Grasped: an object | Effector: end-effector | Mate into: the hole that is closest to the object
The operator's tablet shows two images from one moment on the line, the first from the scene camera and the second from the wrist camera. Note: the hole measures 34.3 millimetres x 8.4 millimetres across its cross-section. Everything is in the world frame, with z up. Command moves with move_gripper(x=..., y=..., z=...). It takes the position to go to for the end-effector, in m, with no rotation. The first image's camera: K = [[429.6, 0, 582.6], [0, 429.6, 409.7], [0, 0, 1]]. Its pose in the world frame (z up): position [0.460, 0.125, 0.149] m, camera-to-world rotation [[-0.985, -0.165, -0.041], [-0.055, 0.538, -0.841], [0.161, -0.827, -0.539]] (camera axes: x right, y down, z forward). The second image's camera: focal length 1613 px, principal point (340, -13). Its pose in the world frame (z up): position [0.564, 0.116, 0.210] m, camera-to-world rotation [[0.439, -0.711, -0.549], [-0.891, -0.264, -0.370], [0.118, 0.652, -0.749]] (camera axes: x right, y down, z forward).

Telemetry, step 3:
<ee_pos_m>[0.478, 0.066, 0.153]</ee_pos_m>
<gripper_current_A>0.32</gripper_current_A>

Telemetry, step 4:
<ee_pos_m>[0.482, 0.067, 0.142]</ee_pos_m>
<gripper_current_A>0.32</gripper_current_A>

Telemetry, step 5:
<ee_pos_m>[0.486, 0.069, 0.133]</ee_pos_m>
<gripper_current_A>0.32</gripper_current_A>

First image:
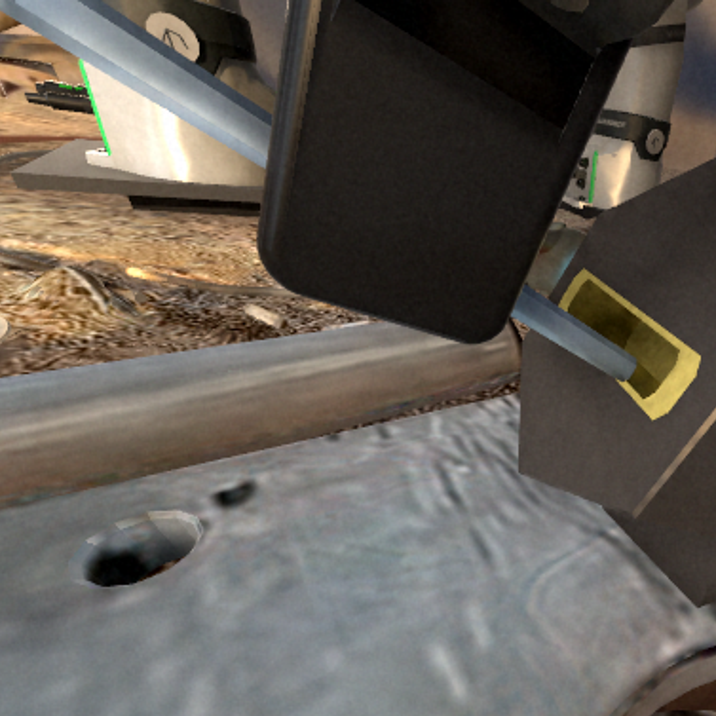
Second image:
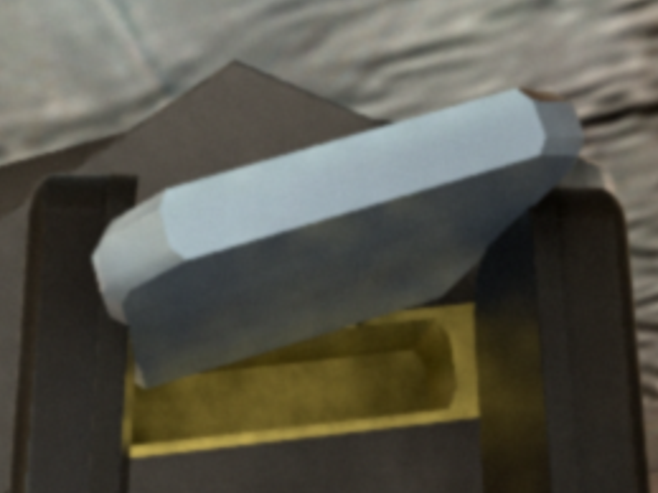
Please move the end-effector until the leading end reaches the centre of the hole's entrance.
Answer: move_gripper(x=0.482, y=0.069, z=0.137)
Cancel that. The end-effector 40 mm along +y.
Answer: move_gripper(x=0.486, y=0.109, z=0.133)
